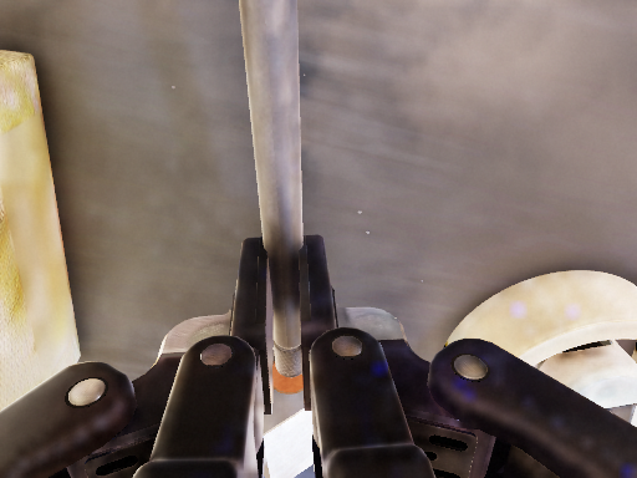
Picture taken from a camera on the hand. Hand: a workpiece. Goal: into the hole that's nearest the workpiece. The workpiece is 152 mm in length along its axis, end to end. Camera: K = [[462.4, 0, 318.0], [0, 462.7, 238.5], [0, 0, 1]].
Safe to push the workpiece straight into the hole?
Yes. It's lined up and straight, so guide it straight in.
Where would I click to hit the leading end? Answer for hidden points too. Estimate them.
(290, 366)
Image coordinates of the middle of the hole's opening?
(290, 374)
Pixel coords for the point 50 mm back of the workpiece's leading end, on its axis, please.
(283, 246)
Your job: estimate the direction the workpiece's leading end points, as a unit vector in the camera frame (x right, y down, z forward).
[-0.01, 0.74, 0.67]
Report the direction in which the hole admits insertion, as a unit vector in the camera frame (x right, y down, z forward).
[0.01, 0.75, 0.67]
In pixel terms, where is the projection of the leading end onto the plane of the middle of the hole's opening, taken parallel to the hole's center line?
(291, 374)
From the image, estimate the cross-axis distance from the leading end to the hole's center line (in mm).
0.5 mm
